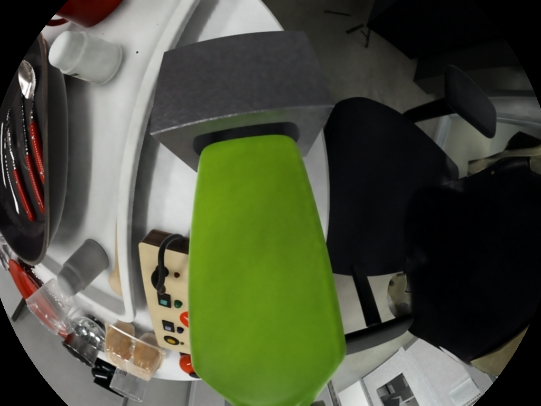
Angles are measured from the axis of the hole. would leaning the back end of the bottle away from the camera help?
yes
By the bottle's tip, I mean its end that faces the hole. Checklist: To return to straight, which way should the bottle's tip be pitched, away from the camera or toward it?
The tip should be pitched 27° toward the camera.
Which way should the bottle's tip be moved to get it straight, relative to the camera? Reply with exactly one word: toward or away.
toward
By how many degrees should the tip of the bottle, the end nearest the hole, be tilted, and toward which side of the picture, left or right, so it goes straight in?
3° to the left
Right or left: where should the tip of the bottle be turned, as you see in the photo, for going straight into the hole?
left
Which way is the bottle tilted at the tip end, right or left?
Right
